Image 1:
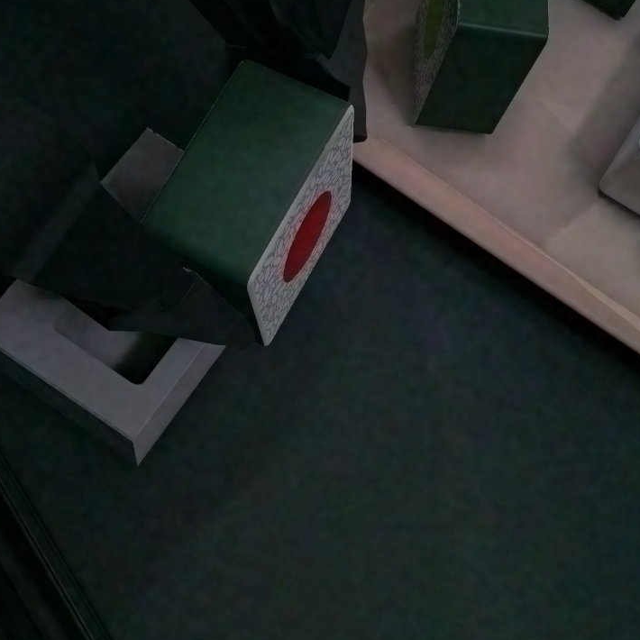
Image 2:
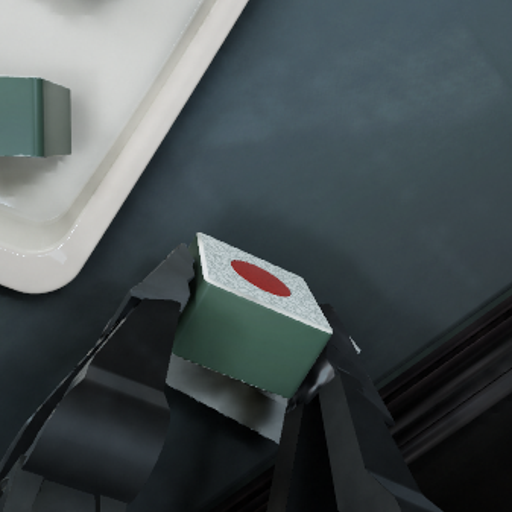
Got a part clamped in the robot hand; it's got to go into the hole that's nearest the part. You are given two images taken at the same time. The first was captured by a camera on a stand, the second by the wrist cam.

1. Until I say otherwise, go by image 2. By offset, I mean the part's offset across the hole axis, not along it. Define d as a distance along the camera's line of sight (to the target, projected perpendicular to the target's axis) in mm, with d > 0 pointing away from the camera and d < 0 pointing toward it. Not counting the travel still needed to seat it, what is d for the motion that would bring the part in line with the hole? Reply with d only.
25.3

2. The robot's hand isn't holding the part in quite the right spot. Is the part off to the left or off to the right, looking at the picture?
It's off to the left.

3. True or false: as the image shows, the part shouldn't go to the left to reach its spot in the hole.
True

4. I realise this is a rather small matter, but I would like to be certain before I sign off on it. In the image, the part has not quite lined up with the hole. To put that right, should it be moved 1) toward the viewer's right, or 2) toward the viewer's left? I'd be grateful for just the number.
1

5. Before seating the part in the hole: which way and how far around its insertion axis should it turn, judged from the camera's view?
clockwise 4°

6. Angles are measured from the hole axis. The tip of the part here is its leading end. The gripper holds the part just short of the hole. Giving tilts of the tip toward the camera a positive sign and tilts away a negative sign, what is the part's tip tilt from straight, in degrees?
+13°

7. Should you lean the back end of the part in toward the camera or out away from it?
toward

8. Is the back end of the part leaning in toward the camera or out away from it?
away

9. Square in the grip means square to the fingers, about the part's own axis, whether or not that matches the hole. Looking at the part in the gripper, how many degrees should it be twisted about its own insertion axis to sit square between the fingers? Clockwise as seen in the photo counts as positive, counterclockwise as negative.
3°

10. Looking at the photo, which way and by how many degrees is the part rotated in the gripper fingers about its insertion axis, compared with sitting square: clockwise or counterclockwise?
counterclockwise, 3°

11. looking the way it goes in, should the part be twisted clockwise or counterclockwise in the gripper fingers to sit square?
clockwise
